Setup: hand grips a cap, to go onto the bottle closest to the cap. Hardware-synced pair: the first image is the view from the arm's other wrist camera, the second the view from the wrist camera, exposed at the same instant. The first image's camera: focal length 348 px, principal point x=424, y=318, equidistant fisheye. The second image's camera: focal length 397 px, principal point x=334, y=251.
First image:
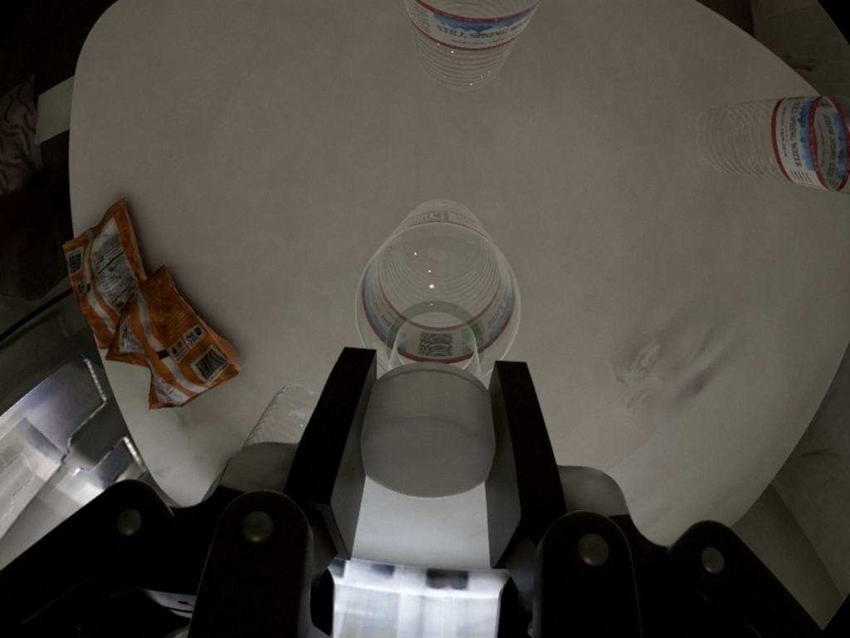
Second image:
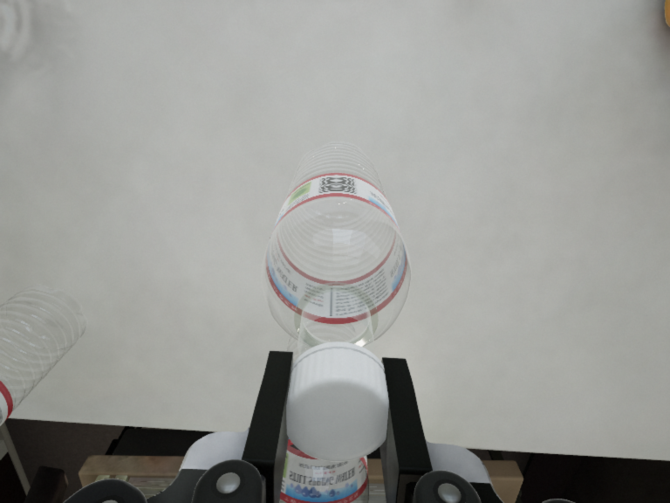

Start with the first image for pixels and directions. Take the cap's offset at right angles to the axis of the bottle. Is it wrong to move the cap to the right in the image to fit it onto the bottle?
No

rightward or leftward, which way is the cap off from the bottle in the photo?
leftward

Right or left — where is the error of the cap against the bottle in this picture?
Left

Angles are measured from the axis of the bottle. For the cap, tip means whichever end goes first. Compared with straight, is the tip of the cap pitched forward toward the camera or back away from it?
The tip is pitched forward toward the camera.

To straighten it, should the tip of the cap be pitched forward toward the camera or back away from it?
The tip should be pitched back away from the camera.

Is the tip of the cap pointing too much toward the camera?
Yes
